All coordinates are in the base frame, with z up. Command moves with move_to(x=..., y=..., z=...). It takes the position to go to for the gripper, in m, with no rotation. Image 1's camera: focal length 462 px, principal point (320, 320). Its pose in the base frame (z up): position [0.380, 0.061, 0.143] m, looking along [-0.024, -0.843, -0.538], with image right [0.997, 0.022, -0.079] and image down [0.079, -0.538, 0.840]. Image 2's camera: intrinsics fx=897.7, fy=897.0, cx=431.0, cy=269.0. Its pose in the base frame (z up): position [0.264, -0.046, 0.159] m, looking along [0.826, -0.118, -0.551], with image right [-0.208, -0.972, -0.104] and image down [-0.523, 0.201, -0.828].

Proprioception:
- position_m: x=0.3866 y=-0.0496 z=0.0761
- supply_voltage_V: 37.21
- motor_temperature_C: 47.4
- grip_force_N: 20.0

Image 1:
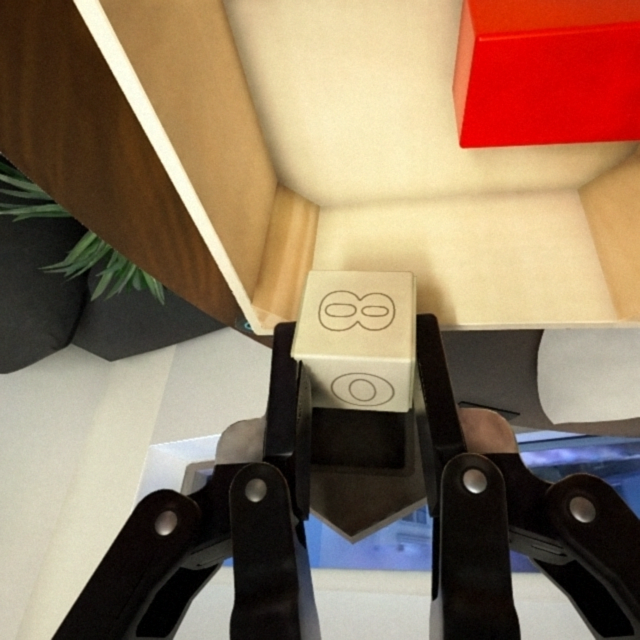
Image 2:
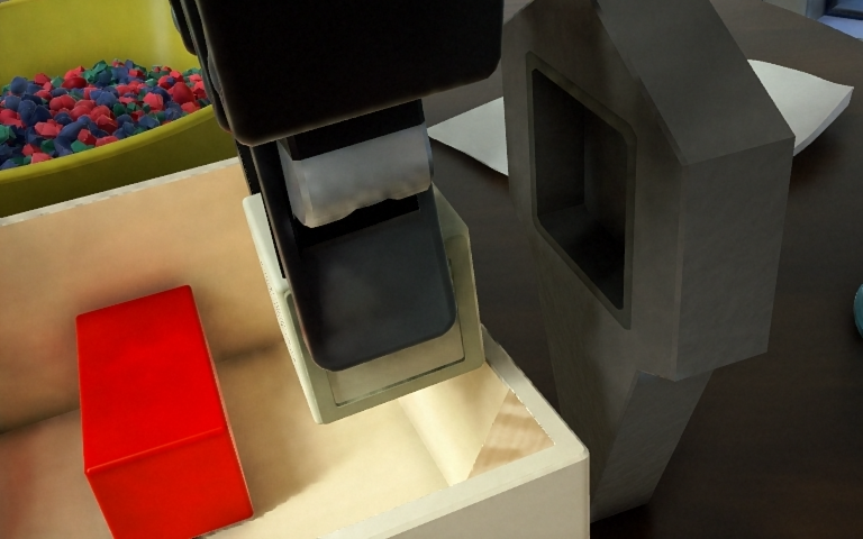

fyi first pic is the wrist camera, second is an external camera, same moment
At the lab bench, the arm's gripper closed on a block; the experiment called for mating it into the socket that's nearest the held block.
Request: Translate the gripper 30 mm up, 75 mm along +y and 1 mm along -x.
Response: move_to(x=0.3856, y=0.0254, z=0.1061)
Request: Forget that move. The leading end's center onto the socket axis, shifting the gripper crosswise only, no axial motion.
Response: move_to(x=0.3844, y=-0.0498, z=0.0840)
